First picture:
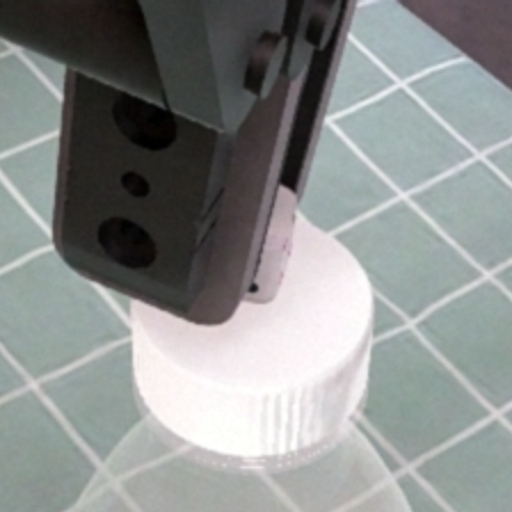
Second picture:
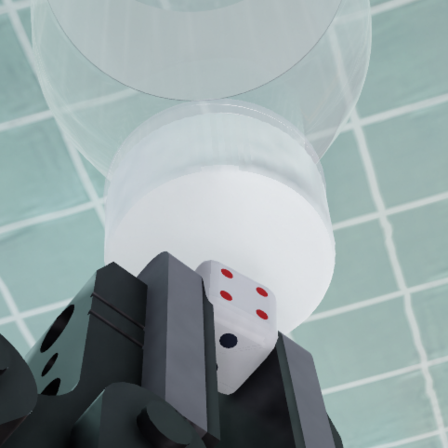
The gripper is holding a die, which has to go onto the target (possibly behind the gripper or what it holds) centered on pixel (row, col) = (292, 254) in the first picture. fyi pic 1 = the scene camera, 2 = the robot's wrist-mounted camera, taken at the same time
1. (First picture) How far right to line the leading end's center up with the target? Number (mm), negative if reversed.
2
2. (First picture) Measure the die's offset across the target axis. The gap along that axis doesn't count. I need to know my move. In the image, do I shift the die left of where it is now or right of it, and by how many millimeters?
Right of it, 2 mm
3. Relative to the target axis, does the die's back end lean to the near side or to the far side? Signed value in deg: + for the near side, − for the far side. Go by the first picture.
-5
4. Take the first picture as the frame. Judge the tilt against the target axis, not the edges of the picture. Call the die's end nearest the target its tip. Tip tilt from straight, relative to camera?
5° toward the camera.
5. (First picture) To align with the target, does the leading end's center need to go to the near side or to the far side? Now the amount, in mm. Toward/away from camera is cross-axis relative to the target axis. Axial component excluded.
far side, 1 mm
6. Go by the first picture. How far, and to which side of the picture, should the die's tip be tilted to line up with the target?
3° to the right
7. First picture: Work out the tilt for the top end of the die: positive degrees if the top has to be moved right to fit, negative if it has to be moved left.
-3°
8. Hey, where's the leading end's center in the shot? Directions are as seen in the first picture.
(236, 273)
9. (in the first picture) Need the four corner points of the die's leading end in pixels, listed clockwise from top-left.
(202, 234), (291, 254), (272, 314), (179, 293)
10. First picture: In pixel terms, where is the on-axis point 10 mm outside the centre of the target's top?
(256, 235)
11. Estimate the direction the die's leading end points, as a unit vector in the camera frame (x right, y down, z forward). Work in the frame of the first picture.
[-0.18, 0.65, 0.74]
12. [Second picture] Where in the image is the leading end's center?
(221, 301)
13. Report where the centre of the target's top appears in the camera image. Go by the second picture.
(220, 269)
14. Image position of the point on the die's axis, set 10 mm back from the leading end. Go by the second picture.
(219, 347)
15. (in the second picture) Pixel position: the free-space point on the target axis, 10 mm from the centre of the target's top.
(224, 316)
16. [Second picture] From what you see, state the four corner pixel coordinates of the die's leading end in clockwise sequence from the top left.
(205, 249), (281, 289), (235, 351), (161, 313)
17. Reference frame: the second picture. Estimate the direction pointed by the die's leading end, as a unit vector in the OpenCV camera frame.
[0.03, -0.53, 0.85]
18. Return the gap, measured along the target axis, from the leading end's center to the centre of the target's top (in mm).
4 mm
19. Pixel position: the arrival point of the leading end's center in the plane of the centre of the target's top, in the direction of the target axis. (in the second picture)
(219, 283)
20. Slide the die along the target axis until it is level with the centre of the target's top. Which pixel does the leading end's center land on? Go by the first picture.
(236, 295)
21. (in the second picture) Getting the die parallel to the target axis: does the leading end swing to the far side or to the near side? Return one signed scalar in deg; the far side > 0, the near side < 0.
-5
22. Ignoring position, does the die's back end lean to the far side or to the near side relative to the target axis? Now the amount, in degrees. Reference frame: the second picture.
near side, 5 deg
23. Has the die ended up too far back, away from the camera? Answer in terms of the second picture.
Yes
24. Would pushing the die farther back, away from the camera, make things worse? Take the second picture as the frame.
Yes
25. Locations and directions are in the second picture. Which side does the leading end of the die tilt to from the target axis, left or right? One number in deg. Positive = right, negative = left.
4
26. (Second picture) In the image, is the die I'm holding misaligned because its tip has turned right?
Yes
